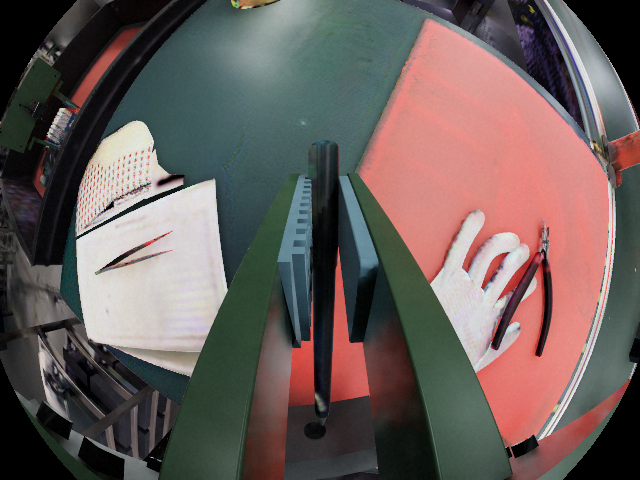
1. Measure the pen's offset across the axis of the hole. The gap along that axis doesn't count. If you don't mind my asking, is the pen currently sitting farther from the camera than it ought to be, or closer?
farther
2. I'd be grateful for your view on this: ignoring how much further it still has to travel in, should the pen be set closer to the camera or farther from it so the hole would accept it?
closer
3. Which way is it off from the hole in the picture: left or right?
Right
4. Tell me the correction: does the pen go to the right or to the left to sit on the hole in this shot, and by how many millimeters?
To the left, 4 millimeters
